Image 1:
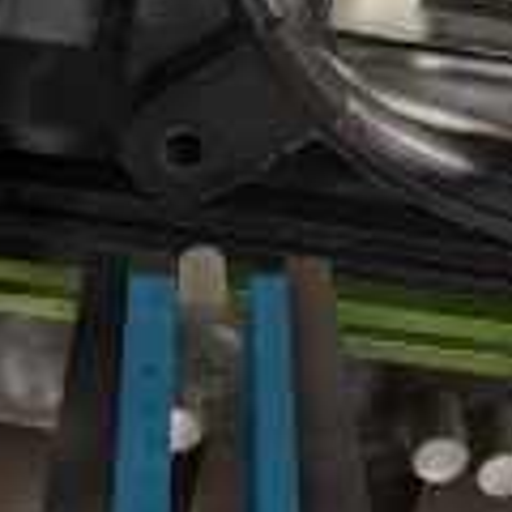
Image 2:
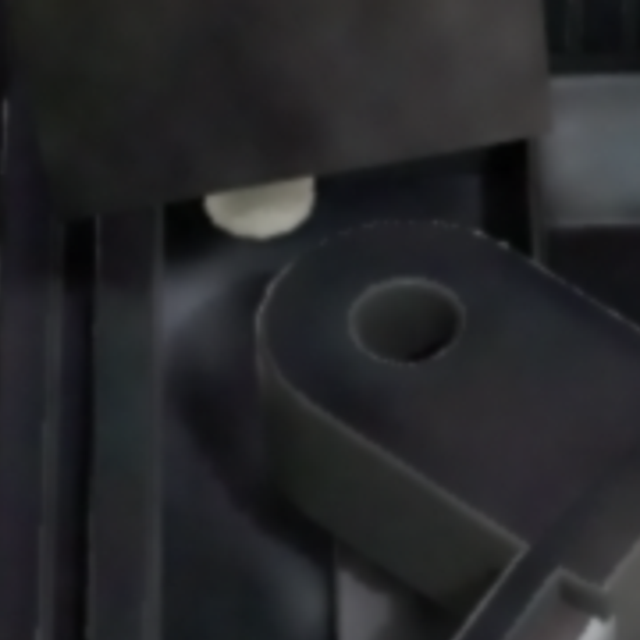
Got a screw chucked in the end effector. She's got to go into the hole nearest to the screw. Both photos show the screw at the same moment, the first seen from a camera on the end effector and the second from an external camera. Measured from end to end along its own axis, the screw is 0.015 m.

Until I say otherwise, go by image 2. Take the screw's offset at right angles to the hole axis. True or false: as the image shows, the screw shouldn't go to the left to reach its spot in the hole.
True
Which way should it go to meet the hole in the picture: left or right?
Right
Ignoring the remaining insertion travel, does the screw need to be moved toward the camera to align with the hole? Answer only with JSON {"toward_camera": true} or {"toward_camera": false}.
{"toward_camera": false}
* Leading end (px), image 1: (202, 261)
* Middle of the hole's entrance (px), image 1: (183, 150)
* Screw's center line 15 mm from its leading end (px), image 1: (203, 362)
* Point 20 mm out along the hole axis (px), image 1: (181, 270)
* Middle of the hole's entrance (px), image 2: (406, 320)
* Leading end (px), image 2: (260, 205)
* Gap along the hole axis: 0.0100 m
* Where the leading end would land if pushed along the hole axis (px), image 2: (270, 378)
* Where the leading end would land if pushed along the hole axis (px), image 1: (202, 202)
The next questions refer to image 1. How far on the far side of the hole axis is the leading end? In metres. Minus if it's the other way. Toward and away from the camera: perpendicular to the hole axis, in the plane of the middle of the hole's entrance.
0.0057
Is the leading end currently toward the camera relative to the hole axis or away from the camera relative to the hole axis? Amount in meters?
Away, 0.0057 m
